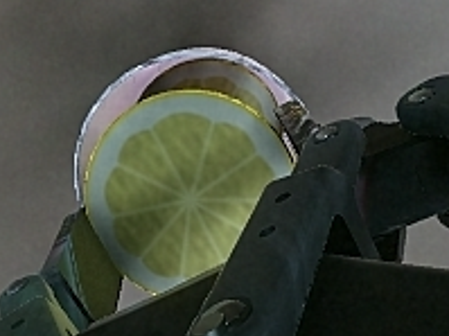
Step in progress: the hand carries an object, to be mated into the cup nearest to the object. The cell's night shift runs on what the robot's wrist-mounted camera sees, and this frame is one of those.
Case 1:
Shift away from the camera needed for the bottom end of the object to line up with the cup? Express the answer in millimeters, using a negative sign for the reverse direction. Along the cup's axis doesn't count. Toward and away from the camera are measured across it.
0
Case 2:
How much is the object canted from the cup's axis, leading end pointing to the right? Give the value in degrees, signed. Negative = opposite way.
3
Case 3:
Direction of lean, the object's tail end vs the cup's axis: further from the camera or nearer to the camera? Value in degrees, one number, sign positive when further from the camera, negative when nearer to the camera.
-7
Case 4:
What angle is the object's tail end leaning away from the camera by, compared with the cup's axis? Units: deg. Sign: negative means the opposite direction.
-7
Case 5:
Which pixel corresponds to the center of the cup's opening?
[198, 179]
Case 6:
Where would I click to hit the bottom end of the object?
[191, 197]
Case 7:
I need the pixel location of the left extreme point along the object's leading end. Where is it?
[88, 172]
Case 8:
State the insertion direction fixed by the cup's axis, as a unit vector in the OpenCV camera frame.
[0.14, -0.22, 0.97]
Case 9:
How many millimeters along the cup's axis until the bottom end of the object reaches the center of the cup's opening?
17 mm
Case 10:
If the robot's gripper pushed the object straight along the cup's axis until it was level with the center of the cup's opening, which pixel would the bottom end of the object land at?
[196, 178]
